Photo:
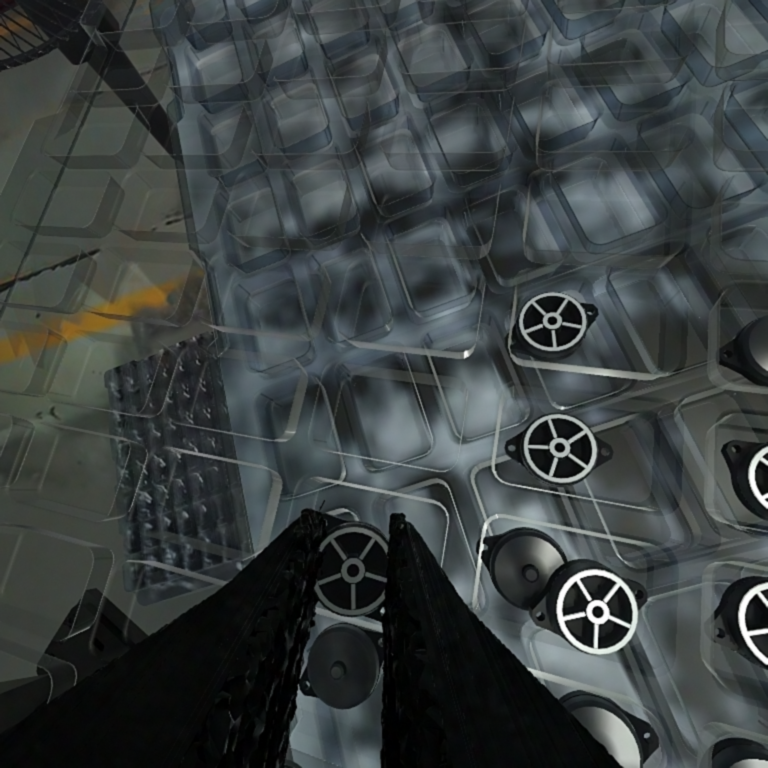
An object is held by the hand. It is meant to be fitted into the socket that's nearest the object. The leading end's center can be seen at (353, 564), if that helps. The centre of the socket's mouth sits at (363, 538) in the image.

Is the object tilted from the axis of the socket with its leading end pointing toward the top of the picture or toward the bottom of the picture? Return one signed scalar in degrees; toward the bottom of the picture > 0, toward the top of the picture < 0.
-8
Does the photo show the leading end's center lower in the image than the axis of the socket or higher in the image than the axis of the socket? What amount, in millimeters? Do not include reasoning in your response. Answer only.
lower, 5.1 mm
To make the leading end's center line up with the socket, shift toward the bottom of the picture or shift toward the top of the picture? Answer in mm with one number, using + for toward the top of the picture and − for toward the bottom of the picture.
+5.1
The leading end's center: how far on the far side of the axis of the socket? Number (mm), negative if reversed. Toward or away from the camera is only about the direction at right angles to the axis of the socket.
-0.1
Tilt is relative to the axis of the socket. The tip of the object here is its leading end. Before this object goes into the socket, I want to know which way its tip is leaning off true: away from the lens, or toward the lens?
Away from the lens
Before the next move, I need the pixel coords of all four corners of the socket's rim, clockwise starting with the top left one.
(300, 472), (452, 502), (435, 615), (277, 573)
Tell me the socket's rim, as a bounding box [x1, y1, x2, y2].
[277, 472, 452, 615]
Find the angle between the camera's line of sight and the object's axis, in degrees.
10 degrees
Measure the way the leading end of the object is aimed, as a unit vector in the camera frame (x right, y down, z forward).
[-0.05, 0.21, 0.98]
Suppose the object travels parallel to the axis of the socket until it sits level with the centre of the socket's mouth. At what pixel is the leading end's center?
(368, 558)
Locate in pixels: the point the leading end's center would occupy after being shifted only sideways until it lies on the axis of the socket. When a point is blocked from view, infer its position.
(347, 541)
